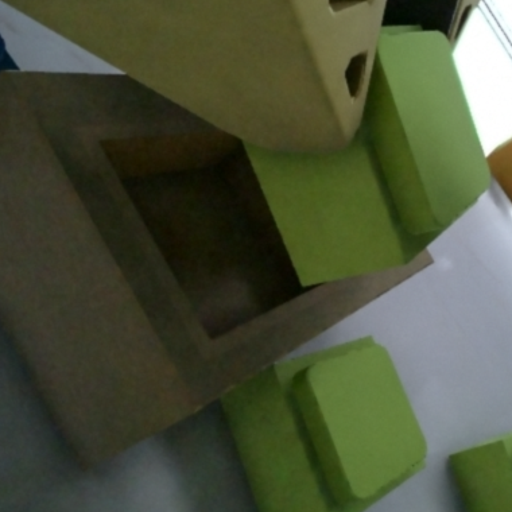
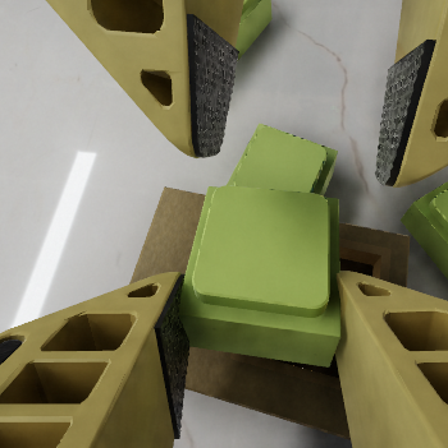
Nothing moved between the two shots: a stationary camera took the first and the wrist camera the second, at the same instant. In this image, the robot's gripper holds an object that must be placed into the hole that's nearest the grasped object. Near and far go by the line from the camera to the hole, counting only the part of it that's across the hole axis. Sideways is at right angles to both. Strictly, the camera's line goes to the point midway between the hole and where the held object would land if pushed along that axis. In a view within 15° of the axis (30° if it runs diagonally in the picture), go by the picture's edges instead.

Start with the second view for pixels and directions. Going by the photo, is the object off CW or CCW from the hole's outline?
It's off 7° CCW.

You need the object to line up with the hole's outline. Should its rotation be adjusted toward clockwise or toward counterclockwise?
It should be adjusted toward clockwise.

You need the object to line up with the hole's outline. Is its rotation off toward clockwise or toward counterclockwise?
It's off toward counterclockwise.

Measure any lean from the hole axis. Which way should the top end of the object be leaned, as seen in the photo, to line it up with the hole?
Left

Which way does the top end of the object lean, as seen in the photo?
Right

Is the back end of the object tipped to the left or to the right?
right

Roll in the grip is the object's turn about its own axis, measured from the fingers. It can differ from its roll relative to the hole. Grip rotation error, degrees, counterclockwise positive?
-8°

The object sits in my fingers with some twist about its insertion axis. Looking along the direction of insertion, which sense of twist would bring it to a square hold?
Counterclockwise

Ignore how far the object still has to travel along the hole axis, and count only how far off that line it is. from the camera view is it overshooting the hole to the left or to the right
to the left

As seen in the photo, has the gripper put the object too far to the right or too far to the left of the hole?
It has put it too far to the left.

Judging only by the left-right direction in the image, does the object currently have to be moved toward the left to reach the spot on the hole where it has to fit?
No

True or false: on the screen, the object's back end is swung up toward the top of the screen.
True

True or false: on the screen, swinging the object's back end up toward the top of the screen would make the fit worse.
True

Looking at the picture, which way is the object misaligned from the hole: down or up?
Up

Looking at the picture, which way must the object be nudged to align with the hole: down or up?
Down
